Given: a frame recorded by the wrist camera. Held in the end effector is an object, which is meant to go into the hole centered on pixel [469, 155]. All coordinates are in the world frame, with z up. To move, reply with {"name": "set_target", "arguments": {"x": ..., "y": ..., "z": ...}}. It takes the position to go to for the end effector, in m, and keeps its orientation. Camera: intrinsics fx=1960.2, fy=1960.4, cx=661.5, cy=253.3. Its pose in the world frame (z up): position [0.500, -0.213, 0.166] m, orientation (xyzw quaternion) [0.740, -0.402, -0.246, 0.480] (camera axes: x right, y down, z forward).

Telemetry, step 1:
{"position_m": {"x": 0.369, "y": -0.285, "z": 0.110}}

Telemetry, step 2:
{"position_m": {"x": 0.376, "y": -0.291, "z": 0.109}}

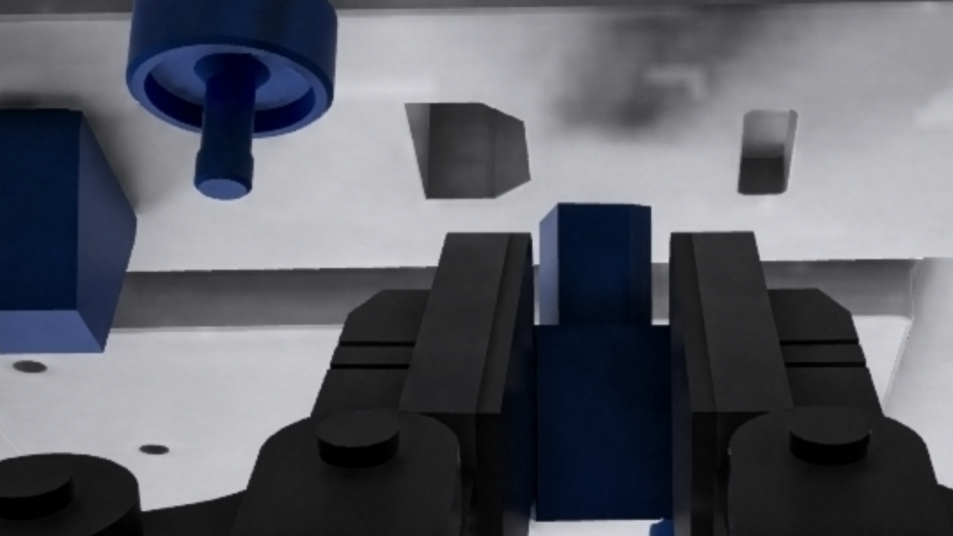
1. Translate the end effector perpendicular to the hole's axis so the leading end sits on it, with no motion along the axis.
{"name": "set_target", "arguments": {"x": 0.365, "y": -0.285, "z": 0.109}}
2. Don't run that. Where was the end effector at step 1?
{"x": 0.369, "y": -0.285, "z": 0.110}
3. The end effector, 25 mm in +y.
{"name": "set_target", "arguments": {"x": 0.376, "y": -0.266, "z": 0.109}}
